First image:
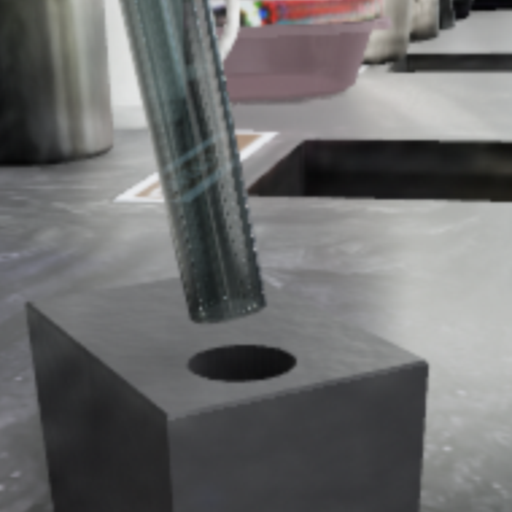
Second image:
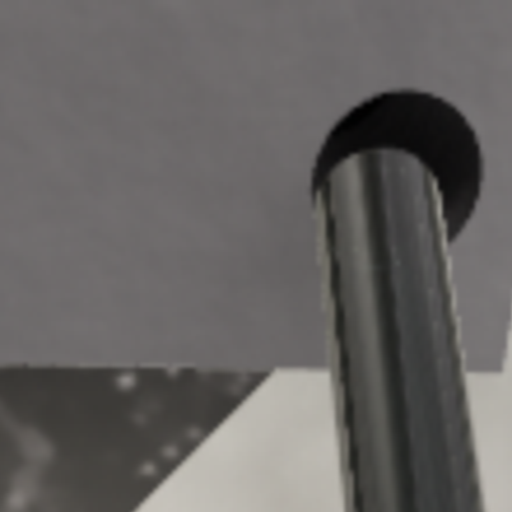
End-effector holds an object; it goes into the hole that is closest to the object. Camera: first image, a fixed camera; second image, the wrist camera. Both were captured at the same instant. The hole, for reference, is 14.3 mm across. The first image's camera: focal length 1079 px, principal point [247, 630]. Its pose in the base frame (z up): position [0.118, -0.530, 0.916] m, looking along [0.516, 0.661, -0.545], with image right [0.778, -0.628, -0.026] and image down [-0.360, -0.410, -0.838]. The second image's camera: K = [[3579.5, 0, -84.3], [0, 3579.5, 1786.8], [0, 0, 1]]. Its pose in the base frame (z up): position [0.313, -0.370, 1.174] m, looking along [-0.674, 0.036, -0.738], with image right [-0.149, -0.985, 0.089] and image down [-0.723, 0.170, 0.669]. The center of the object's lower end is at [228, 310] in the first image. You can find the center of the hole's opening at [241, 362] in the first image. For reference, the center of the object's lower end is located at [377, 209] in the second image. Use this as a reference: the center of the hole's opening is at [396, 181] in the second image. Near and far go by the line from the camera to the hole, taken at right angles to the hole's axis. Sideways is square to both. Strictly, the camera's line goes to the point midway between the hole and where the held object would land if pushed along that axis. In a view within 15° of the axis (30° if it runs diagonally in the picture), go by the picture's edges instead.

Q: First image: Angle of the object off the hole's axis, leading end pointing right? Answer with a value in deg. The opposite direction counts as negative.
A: +9.7
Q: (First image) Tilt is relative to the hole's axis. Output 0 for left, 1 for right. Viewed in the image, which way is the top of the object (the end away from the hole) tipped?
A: 0
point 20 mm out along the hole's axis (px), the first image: [236, 201]
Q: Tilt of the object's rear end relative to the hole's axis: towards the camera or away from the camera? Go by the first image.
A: away
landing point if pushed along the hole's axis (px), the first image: [230, 356]
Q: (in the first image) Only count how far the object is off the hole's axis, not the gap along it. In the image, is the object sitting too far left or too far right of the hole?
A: Left
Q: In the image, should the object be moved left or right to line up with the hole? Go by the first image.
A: Right
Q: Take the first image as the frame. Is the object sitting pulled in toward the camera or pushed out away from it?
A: Pushed out away from the camera, 2.4 mm.
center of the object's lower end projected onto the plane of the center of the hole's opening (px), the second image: [363, 184]
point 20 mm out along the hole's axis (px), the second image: [444, 267]
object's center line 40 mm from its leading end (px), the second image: [409, 466]
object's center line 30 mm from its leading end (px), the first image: [175, 53]
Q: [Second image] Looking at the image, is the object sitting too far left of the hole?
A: Yes
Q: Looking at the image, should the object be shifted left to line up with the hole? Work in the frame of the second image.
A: No
